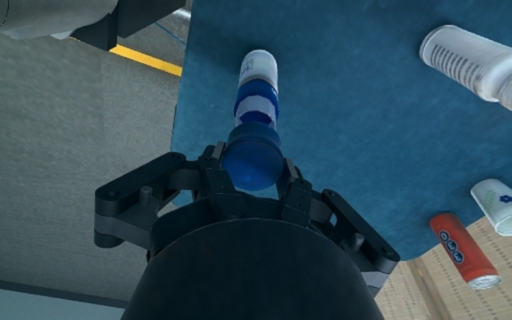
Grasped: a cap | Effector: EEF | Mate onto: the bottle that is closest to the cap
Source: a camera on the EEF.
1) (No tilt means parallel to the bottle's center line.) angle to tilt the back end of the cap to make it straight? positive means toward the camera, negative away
-6.5°
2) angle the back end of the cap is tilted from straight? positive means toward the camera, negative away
+6.5°
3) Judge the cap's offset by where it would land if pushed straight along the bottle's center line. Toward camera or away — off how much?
3.1 mm away from the camera.
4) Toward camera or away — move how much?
3.1 mm toward the camera.
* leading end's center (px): (253, 146)
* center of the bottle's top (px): (255, 128)
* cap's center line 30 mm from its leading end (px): (252, 165)
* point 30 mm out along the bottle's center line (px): (253, 147)
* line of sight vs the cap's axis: 29.7°
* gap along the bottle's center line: 23.7 mm
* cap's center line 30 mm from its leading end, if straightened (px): (252, 169)
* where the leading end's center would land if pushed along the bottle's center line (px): (254, 131)
